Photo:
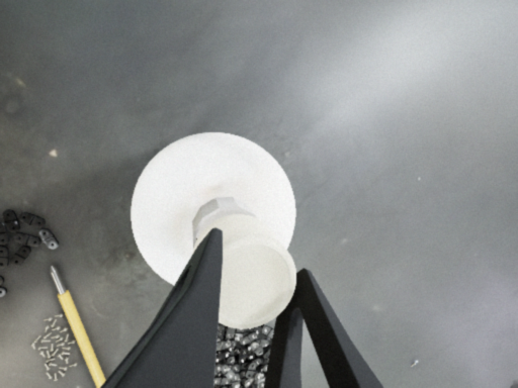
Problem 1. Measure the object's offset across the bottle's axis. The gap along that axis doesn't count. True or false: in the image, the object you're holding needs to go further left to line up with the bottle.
True
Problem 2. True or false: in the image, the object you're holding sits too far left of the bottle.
False
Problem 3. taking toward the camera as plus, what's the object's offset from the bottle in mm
-7.6 mm
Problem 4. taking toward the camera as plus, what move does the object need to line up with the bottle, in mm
+7.6 mm
